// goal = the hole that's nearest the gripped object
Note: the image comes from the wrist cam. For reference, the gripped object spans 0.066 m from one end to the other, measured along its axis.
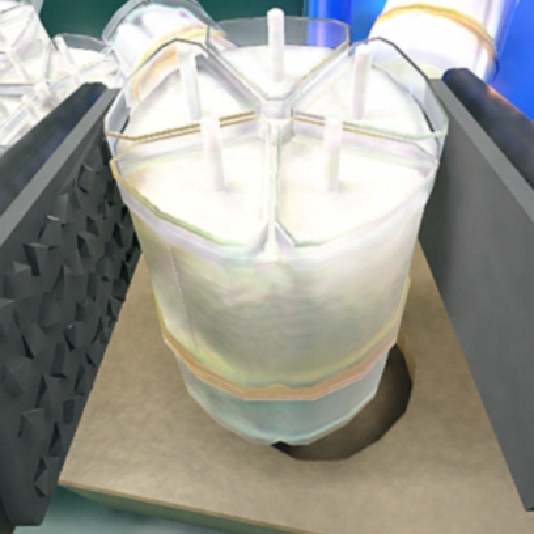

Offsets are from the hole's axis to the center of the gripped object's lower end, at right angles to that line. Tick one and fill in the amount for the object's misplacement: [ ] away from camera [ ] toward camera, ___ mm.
Toward camera, 1.0 mm
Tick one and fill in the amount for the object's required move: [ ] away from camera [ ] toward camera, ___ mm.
Away from camera, 1.0 mm
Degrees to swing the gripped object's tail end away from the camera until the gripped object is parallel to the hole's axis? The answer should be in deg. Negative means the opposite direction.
-4
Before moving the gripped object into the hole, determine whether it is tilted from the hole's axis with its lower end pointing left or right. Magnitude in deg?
left, 8 deg
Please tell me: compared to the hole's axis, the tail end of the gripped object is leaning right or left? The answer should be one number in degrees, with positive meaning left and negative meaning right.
-8
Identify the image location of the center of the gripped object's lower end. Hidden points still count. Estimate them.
(282, 346)
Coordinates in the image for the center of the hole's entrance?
(319, 362)
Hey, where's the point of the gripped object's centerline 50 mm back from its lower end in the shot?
(276, 163)
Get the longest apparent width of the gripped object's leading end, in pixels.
200 px
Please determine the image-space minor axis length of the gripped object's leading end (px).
183 px
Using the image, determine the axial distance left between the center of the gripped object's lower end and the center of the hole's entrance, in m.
0.0161 m
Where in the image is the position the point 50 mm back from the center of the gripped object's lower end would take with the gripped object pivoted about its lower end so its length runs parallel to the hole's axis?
(229, 198)
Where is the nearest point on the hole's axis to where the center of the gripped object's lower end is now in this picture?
(312, 332)
